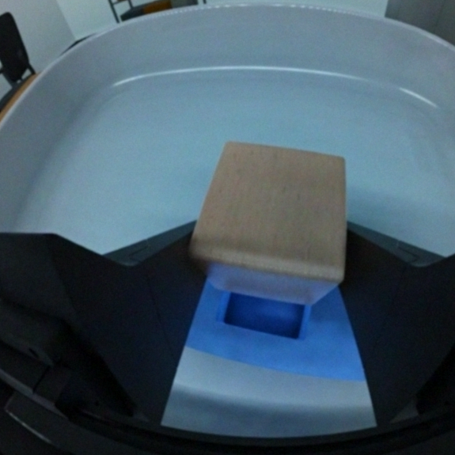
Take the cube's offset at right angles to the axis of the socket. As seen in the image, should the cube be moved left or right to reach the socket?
Left

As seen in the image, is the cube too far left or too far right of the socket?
Too far right

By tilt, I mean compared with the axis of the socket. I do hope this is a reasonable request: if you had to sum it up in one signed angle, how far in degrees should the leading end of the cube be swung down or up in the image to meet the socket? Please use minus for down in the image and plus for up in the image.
+3°

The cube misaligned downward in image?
No

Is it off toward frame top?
Yes

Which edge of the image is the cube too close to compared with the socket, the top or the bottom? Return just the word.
top

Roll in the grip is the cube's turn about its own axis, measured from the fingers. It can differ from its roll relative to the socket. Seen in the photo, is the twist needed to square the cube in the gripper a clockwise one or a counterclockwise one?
It's a counterclockwise twist.

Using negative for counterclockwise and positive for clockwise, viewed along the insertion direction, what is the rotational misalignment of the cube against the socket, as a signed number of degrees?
-2°

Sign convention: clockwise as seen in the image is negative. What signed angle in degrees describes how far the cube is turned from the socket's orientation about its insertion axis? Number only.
2

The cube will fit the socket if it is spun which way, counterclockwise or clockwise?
clockwise
